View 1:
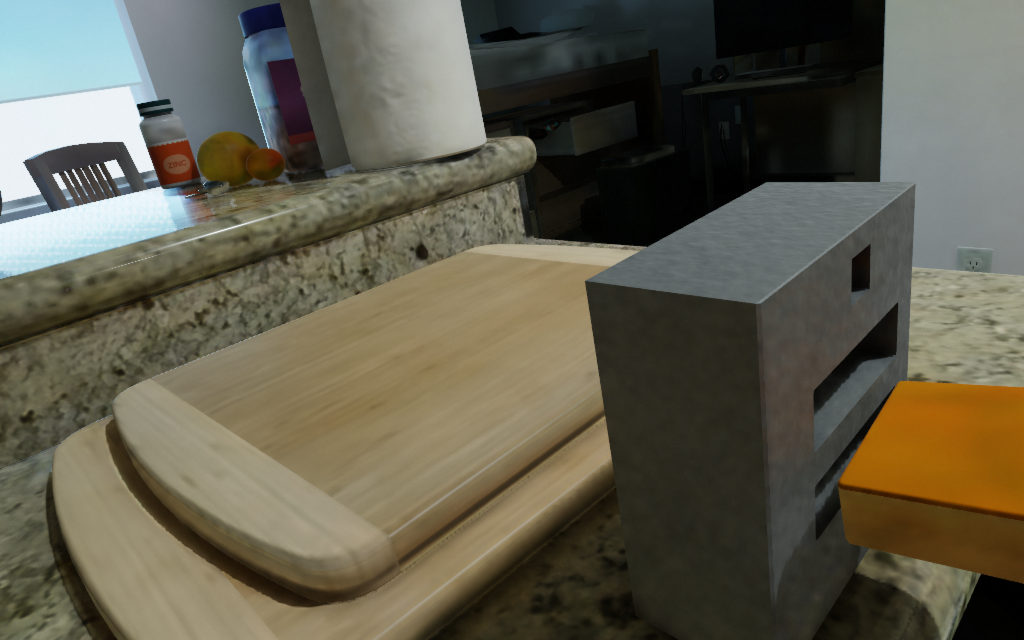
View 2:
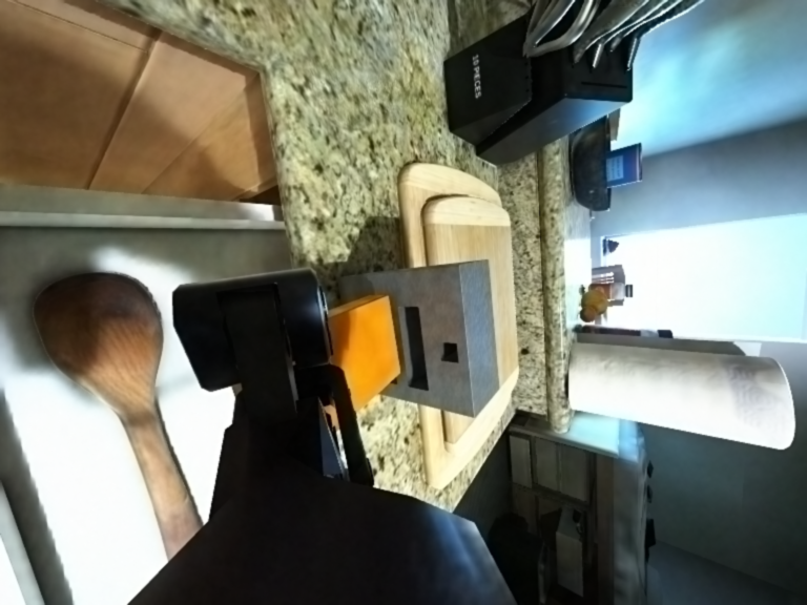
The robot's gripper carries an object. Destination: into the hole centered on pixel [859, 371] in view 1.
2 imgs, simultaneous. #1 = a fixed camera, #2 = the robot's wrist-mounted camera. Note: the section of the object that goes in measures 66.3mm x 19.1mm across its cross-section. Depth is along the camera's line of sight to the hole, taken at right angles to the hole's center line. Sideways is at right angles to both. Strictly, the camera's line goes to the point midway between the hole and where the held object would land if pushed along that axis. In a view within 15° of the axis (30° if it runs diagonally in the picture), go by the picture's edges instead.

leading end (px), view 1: (872, 453)
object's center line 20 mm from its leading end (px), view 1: (951, 463)
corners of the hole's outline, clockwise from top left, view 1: (898, 301), (896, 355), (814, 453), (813, 391)
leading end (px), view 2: (385, 334)
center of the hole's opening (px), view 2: (413, 348)
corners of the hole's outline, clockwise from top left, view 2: (397, 306), (418, 306), (428, 391), (408, 386)
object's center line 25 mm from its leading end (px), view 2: (367, 346)
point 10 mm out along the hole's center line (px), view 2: (405, 352)
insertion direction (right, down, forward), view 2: [0.61, -0.18, 0.77]
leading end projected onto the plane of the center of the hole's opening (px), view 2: (392, 331)
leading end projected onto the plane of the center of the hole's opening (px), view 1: (843, 445)
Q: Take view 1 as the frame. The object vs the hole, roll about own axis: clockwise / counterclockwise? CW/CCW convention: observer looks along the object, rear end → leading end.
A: clockwise
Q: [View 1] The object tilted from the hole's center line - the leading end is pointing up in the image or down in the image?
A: down
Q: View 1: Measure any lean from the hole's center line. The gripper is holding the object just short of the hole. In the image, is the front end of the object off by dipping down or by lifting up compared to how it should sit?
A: down
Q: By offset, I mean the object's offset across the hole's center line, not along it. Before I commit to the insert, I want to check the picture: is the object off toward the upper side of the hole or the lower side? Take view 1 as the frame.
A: It's off toward the lower side in the picture.
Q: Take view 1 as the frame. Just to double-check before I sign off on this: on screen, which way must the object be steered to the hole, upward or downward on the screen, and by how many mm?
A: Upward, 24 mm
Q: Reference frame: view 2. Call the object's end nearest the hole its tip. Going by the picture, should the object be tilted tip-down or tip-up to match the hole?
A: tip-down
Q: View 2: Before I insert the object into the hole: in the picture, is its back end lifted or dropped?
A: Dropped
